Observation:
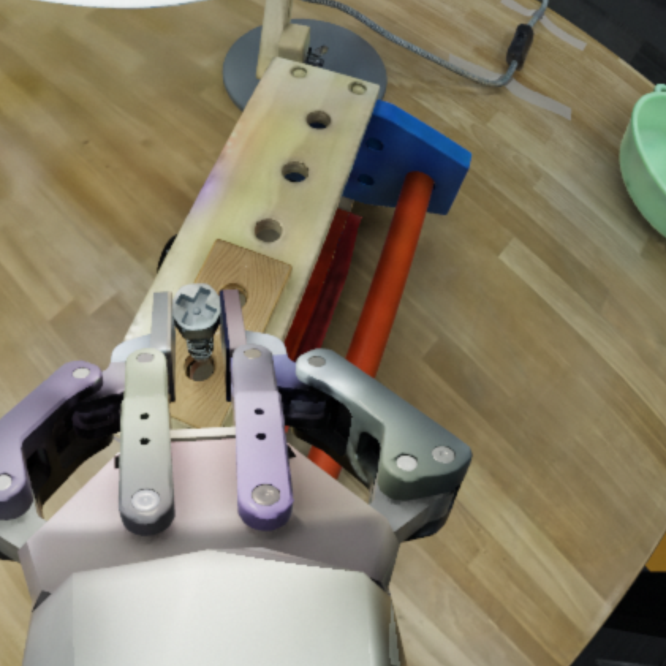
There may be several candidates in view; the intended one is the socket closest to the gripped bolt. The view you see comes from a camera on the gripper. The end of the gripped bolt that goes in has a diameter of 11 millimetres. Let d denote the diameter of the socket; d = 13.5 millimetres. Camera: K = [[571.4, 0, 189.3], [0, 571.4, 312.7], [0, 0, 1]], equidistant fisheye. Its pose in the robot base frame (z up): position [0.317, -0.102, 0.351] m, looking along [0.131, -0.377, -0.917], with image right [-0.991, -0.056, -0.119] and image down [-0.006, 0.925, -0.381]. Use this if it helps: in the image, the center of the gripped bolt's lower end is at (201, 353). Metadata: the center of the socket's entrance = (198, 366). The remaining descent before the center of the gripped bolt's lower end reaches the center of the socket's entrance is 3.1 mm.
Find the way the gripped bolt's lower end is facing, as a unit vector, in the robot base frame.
[0.06, 0.02, -1.00]
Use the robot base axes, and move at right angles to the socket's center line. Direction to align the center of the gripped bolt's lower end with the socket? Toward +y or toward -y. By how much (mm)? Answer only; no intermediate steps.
+y, 5 mm
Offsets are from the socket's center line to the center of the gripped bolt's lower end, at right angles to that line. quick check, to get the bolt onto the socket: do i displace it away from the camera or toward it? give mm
toward the camera, 4 mm
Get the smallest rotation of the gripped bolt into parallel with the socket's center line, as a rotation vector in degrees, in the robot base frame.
[-1, 4, 0]
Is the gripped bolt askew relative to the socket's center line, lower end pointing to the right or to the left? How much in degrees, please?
left, 3.8 degrees
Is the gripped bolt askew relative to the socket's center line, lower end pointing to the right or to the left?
left
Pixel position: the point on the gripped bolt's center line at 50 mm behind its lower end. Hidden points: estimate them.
(196, 307)
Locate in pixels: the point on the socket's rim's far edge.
(194, 352)
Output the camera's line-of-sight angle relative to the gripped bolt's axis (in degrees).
19.4 degrees
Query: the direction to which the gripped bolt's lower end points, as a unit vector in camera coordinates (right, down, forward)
[0.06, 0.40, 0.92]
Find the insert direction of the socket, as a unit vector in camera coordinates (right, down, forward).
[0.12, 0.38, 0.92]
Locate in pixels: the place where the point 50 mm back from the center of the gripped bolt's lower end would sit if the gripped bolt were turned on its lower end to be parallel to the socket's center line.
(187, 309)
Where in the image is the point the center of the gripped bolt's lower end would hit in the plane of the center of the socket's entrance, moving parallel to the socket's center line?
(202, 355)
